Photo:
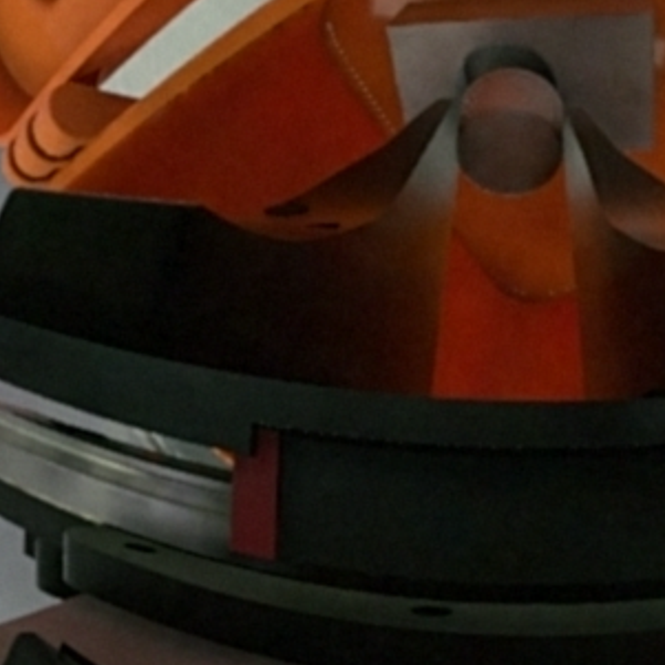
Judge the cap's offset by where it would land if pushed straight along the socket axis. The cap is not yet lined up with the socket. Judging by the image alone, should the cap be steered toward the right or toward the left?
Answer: Toward the left
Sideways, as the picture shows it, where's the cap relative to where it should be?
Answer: Too far right
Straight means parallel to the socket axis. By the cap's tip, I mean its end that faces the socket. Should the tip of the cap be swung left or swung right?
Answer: It should be swung right.
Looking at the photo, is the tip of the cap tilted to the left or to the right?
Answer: To the left.
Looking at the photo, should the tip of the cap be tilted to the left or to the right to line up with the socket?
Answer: To the right.
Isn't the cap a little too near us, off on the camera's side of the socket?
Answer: No
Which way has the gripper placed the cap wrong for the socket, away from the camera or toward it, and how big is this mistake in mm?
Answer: Away from the camera, 4.1 mm.
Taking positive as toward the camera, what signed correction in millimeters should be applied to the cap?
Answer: +4.1 mm
